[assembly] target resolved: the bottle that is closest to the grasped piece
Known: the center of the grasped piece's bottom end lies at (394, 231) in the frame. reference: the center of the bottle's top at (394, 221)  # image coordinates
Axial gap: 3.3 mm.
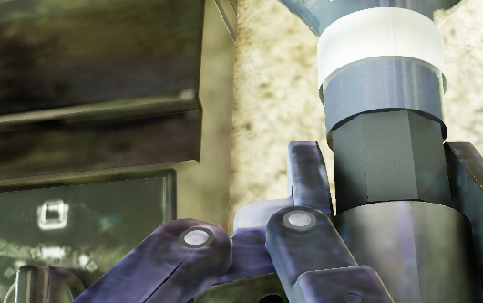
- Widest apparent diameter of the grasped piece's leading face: 151 px
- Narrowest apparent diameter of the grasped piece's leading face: 56 px
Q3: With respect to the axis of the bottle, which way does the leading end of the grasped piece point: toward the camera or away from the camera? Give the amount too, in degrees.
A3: 2° away
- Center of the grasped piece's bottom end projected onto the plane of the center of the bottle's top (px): (393, 216)
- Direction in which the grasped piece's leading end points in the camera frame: [0.03, -0.83, 0.56]
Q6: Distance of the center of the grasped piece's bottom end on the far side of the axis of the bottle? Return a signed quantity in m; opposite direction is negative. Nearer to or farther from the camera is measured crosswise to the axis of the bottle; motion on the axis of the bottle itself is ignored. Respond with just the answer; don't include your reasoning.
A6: -0.0032
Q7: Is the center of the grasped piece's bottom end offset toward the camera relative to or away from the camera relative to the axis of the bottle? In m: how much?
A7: 0.0032 m toward
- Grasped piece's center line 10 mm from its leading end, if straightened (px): (399, 276)
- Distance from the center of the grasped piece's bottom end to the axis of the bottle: 0.0032 m
